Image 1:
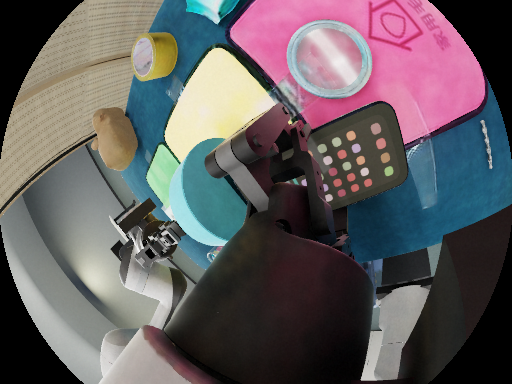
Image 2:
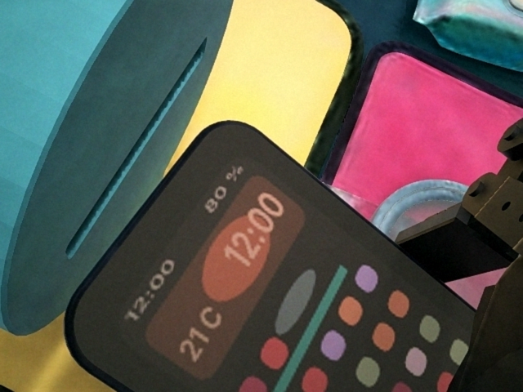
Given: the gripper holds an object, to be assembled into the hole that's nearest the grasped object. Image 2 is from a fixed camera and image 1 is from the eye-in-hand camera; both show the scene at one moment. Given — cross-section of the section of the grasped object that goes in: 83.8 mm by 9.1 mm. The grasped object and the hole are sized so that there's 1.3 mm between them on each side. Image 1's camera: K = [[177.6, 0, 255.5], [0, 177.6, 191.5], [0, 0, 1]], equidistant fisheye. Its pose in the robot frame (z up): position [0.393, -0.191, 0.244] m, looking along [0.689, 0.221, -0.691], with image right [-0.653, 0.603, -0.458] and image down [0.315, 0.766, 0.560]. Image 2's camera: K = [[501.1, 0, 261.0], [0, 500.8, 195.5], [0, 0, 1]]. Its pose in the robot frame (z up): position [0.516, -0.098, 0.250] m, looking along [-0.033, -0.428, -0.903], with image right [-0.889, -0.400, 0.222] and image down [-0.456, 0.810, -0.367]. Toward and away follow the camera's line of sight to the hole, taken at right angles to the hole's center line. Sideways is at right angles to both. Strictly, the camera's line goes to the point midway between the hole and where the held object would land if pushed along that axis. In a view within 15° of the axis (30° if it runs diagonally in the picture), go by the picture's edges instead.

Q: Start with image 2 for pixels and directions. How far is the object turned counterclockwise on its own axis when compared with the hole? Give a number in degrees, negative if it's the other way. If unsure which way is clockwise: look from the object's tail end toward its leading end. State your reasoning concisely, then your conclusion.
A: Across its leading end, its midline runs from x=60, y=309 to x=205, y=123
Matched to the hole, that would run from x=60, y=309 to x=205, y=124
So it's rolled about 1° counterclockwise
=> 1

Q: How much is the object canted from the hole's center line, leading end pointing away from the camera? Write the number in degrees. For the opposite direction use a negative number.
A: -9

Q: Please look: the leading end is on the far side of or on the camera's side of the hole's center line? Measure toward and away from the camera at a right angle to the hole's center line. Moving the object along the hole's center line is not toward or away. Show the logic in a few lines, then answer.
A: Image 2: leading end at x=140, y=207, hole at x=144, y=138
Image 1: leading end at x=250, y=203, hole at x=235, y=185
Let g be the gap along the axis, d the offset away from image 2's camera, and s the offset downward in image 2
s ≈ 18.8 mm
In image 2 it looks 7.5 mm out along the axis: 0.98 g + 0.22 d - 0.01 s = 7.5
In image 1 it looks 25.5 mm across the axis (down is positive): -0.54 d + 0.84 s = 25.5
Solving: g = 11.9 mm, d = -18.0 mm
=> Camera's side
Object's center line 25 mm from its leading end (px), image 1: x=268, y=195
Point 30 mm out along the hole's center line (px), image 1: x=251, y=176
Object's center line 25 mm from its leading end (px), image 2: x=211, y=259
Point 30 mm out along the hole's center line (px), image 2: x=229, y=181
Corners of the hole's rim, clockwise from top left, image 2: x=207, y=34, x=203, y=55, x=69, y=261, x=64, y=250
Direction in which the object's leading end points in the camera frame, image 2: [-0.77, -0.61, -0.18]
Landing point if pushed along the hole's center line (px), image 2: x=101, y=187
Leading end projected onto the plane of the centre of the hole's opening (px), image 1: x=243, y=206

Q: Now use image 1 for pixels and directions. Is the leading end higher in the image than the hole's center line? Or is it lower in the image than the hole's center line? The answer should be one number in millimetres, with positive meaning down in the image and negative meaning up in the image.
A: 25.9

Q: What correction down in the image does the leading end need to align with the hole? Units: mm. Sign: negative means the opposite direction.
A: -25.9
